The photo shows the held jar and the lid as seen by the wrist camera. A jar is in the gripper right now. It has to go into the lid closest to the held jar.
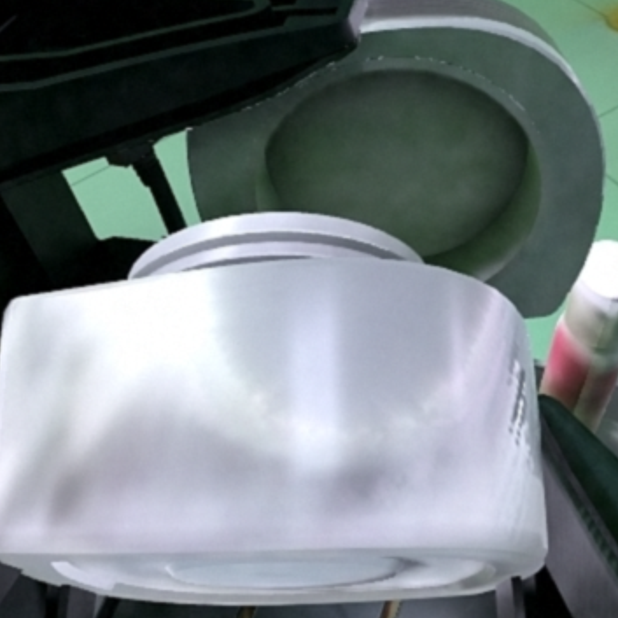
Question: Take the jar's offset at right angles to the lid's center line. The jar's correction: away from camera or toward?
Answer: Toward the camera.
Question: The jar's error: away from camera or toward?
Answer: Away from the camera.
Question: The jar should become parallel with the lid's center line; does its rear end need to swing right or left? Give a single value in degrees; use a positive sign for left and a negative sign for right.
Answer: 5
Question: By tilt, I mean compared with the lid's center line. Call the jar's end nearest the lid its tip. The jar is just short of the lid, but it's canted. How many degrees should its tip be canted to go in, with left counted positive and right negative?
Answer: -5°
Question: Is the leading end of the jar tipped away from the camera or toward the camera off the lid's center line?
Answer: Toward
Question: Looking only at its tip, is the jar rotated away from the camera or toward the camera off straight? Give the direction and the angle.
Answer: Toward the camera, 20°
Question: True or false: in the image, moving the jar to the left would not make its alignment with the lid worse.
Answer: False
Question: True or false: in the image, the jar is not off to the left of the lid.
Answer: False
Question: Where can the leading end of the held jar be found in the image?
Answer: [279, 298]
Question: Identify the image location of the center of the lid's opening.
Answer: [399, 200]
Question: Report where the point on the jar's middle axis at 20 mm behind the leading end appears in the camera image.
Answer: [280, 465]
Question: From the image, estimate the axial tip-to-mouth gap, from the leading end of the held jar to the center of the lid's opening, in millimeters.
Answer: 17
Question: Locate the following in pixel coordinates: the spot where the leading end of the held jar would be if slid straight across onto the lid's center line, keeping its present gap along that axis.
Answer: [403, 287]
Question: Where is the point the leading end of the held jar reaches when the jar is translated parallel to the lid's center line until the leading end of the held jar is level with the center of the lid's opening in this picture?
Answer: [291, 211]
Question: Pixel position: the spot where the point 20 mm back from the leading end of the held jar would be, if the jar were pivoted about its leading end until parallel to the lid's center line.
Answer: [260, 435]
